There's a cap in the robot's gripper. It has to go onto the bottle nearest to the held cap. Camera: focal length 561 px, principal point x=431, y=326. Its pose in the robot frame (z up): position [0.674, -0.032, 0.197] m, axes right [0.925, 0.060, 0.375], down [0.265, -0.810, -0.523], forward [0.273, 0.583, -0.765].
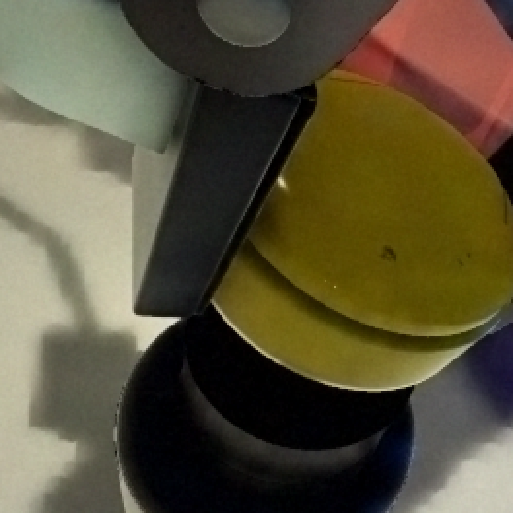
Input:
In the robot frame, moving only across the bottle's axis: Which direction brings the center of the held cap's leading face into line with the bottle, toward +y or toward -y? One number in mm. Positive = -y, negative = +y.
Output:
+8.9
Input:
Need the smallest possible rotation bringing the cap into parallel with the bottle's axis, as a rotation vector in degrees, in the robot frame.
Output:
[2, -7, 0]
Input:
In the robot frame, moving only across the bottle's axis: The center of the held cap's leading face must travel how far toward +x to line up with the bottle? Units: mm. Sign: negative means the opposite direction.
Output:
-1.3
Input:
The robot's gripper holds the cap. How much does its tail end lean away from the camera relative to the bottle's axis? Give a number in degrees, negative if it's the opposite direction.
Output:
+3
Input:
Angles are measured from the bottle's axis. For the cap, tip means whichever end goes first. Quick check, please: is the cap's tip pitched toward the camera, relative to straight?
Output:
Yes
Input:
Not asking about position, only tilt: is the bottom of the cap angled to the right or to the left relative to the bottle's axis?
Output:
left
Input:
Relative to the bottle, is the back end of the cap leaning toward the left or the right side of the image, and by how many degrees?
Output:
Toward the right side, 7 degrees
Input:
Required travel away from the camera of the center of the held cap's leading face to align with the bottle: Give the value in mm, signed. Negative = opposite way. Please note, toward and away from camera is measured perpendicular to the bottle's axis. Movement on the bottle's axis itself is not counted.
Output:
-8.9
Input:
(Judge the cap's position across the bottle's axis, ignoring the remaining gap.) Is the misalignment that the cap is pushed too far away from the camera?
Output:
Yes
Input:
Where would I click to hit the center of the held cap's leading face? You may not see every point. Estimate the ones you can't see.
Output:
x=345, y=256
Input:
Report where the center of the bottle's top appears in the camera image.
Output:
x=311, y=339
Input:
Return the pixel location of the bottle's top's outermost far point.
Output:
x=345, y=258
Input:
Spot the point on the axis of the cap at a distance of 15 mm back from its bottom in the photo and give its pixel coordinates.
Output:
x=395, y=179
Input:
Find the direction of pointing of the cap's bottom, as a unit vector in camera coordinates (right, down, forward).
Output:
[-0.49, 0.51, 0.70]
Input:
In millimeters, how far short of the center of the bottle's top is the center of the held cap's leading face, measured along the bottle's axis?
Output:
8.2 mm
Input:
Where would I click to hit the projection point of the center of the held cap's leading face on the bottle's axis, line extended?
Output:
x=325, y=305
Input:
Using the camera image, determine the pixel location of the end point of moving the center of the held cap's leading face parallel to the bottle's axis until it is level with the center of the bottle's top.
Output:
x=331, y=291
